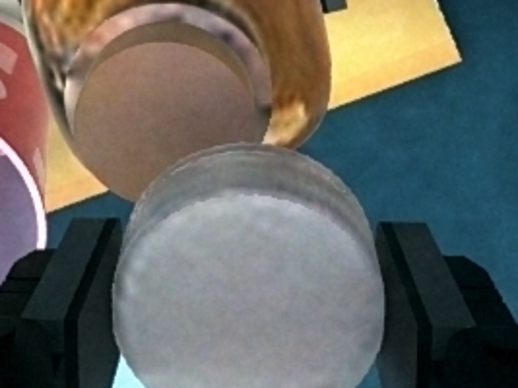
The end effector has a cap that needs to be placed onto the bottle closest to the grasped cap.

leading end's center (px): (248, 256)
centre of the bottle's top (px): (164, 128)
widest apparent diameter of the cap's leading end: 251 px
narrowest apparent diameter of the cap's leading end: 222 px
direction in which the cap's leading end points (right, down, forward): [0.05, -0.29, 0.96]
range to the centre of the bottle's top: 18.1 cm
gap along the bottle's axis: 24.5 mm
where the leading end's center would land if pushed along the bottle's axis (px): (248, 177)
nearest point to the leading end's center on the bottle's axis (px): (151, 201)
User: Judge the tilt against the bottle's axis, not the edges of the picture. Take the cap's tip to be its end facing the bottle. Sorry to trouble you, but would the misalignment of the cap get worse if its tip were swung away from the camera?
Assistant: Yes
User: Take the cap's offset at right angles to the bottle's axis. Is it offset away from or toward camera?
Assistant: Away
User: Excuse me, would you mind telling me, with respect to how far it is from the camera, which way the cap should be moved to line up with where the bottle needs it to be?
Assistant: Nearer the camera
